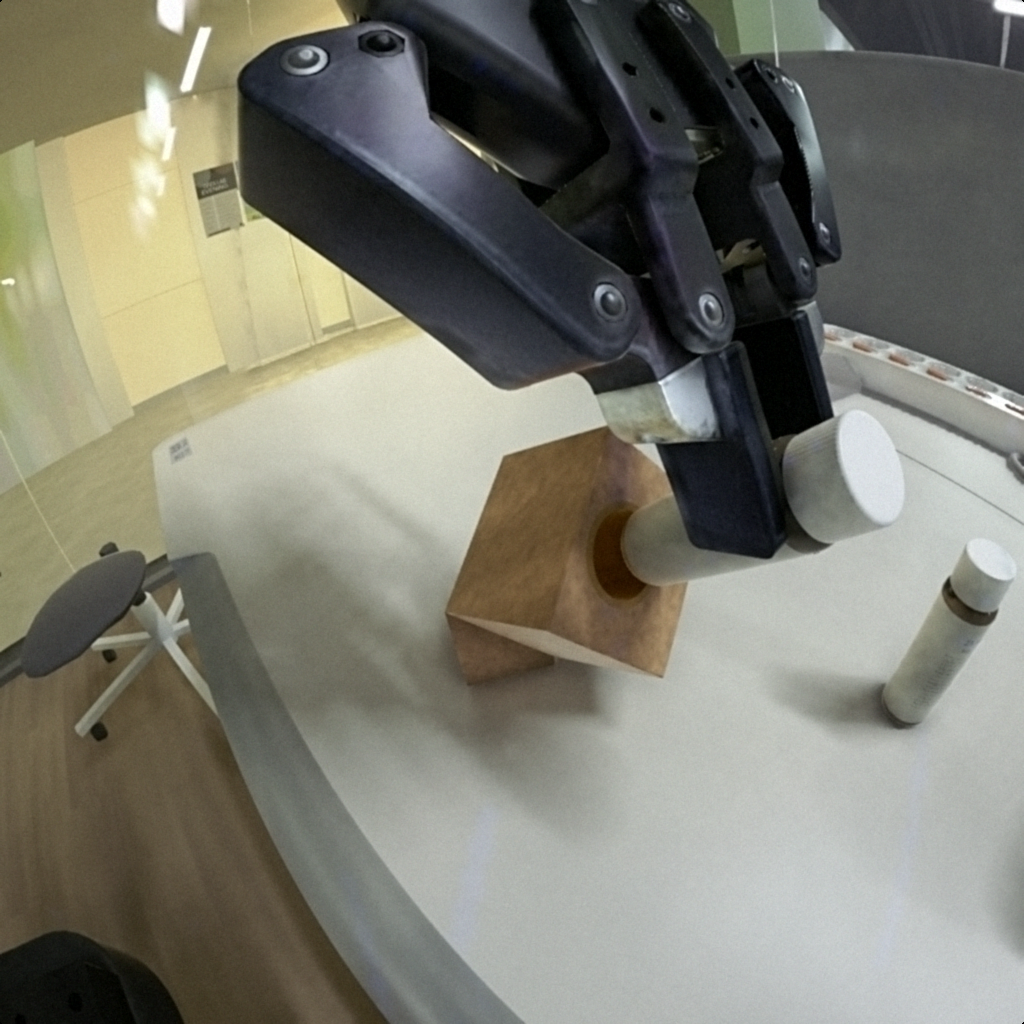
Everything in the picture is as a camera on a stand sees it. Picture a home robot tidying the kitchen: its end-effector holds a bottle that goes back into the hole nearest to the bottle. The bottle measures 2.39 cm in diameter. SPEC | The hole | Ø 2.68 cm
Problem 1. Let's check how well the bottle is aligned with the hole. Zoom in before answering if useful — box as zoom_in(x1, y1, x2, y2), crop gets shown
zoom_in(530, 230, 1010, 710)
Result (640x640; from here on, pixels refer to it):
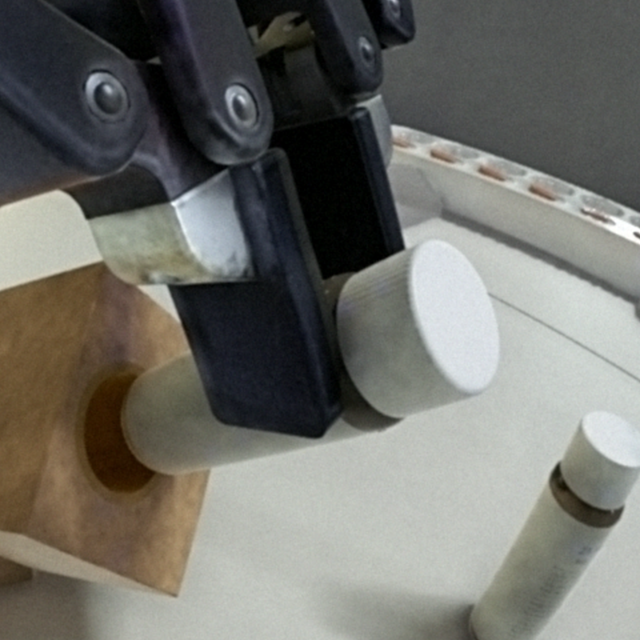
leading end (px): (165, 421)
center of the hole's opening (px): (127, 433)
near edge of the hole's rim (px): (83, 434)
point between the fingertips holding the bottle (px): (327, 374)
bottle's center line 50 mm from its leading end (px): (322, 367)
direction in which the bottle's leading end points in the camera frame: [-0.26, 0.23, 0.94]
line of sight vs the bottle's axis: 32.5°
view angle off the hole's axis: 48.1°
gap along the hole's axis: 6.2 mm
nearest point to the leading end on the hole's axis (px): (148, 432)
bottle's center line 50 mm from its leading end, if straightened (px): (380, 411)
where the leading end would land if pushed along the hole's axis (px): (144, 422)
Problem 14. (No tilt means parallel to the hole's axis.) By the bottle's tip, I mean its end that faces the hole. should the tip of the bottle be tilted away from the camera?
no
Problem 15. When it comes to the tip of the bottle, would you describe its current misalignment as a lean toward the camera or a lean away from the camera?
Away
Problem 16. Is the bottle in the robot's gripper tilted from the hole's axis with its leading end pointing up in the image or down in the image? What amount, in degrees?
down, 8.3°
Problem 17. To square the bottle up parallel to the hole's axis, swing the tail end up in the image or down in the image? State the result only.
down
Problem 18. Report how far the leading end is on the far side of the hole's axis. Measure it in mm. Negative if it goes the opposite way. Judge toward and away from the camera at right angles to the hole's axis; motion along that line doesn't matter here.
+5.9
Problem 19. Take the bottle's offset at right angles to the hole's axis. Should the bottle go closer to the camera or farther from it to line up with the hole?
Closer
